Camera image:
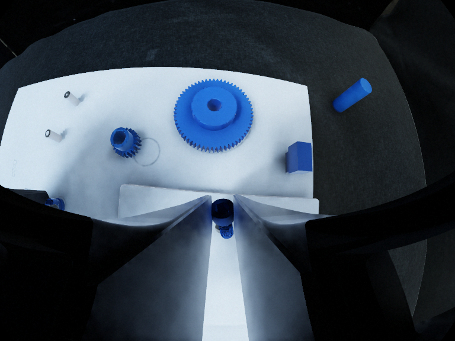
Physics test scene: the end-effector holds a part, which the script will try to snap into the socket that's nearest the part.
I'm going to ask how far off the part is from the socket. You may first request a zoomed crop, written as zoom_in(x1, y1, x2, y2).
zoom_in(160, 180, 260, 280)
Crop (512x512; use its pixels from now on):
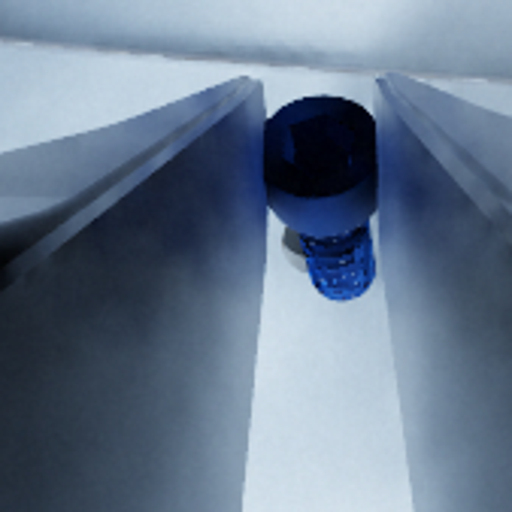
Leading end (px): (342, 271)
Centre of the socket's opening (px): (316, 241)
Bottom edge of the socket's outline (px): (316, 274)
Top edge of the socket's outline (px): (316, 208)
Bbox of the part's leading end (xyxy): [309, 242, 376, 301]
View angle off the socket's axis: 10°
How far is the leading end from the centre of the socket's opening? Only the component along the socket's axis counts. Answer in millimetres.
Unclear from nearly end-on: probably 0 to 13 mm. A look from the side would settle it.
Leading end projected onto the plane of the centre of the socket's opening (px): (334, 258)
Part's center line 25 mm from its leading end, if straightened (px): (370, 316)
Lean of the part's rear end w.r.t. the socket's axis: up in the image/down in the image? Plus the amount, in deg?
Up, 37°
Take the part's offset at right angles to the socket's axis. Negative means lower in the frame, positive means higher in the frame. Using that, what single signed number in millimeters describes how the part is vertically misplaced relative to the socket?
-2 mm
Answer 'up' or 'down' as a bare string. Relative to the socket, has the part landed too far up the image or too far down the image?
down
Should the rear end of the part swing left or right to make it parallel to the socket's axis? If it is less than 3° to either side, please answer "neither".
Right
